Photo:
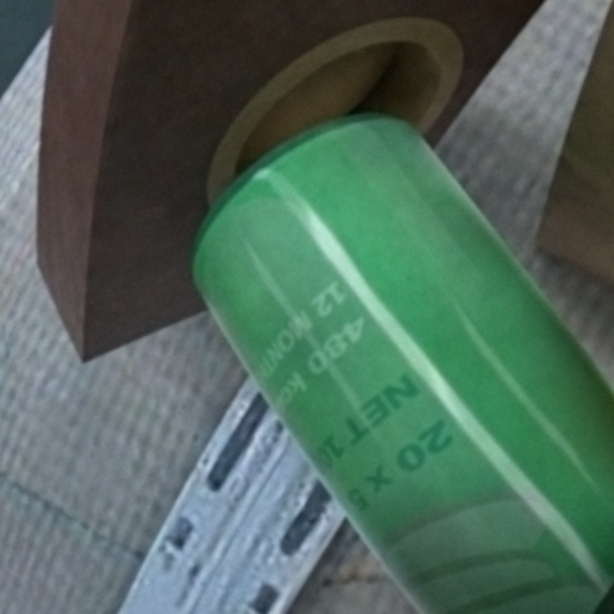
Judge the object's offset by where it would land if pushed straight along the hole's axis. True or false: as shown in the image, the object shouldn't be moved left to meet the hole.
True
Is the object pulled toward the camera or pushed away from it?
pulled
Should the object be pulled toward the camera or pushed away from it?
pushed
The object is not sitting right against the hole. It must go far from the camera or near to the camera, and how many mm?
Far from the camera, by 14.2 mm.
